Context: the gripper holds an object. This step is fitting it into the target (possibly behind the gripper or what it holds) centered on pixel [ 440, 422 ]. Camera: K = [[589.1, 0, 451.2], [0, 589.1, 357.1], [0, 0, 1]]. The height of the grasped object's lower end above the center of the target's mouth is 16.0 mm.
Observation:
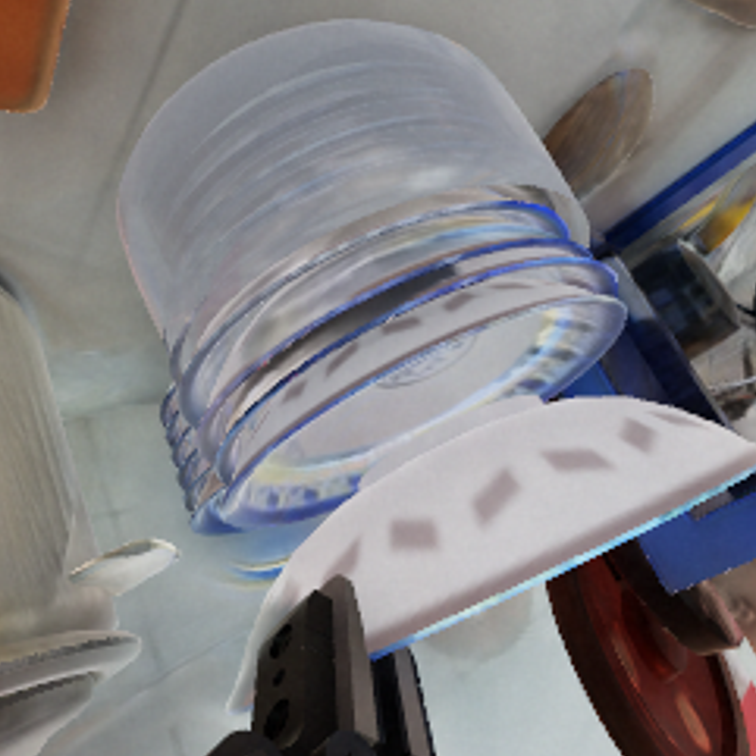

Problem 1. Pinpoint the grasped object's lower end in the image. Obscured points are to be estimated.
(451, 444)

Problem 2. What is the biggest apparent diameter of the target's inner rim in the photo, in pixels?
422

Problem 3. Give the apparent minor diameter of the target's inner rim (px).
98

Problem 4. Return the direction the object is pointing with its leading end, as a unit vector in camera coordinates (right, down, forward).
[-0.42, -0.85, 0.32]

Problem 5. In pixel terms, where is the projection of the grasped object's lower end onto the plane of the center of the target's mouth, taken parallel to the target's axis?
(431, 405)
